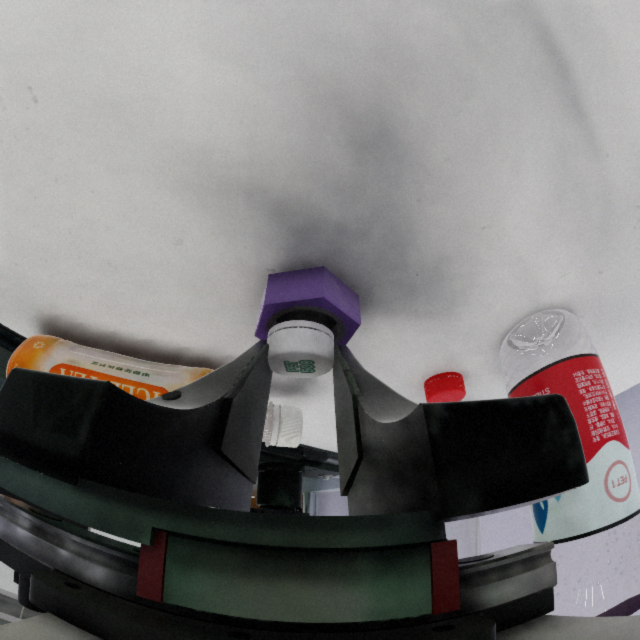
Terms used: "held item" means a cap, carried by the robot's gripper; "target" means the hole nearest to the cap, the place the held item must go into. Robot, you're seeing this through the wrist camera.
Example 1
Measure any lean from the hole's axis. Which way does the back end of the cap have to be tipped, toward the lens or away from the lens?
Toward the lens
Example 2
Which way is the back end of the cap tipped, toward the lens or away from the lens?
Away from the lens
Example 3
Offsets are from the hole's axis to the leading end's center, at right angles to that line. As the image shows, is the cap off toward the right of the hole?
No
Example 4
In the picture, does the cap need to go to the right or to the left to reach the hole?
It needs to go to the right.
